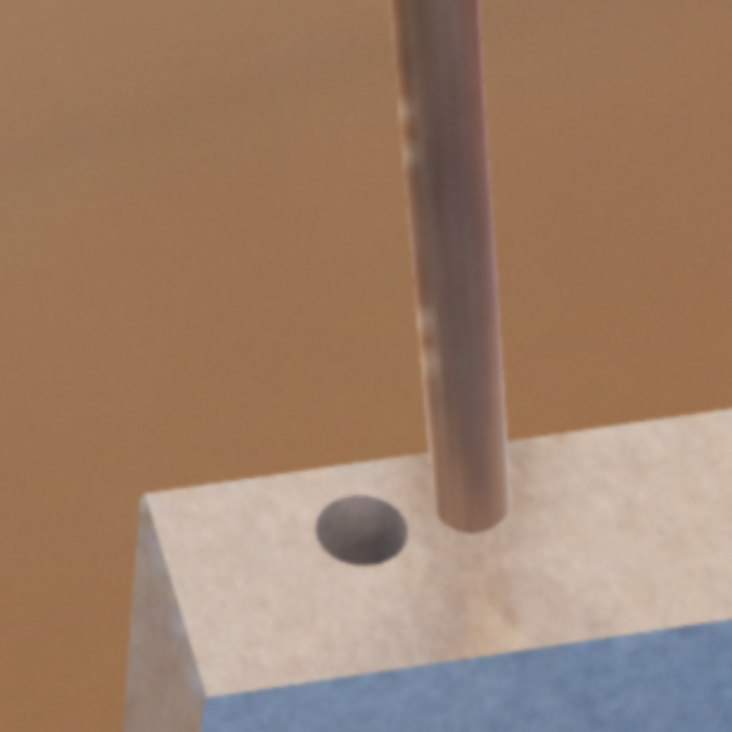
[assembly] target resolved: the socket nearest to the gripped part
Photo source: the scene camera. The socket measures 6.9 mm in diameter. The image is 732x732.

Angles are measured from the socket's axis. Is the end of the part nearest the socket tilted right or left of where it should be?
right

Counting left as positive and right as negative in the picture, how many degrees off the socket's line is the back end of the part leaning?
8°

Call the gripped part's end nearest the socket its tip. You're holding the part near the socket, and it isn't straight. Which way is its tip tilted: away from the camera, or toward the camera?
toward

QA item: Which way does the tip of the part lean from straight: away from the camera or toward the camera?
The tip leans 4° toward the camera.

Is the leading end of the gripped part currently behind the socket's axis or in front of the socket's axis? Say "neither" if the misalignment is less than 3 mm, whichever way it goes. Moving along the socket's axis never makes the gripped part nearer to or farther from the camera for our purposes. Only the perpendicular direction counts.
neither

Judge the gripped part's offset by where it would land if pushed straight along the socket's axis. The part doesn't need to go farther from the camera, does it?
Yes, it does.
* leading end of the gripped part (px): (473, 516)
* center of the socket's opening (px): (361, 530)
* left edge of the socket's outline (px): (315, 525)
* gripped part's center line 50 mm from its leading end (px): (434, 10)
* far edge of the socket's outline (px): (365, 495)
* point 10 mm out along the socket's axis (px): (370, 442)
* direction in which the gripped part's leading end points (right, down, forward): [0.06, 0.72, 0.69]
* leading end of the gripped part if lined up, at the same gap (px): (365, 492)
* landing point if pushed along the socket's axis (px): (468, 554)
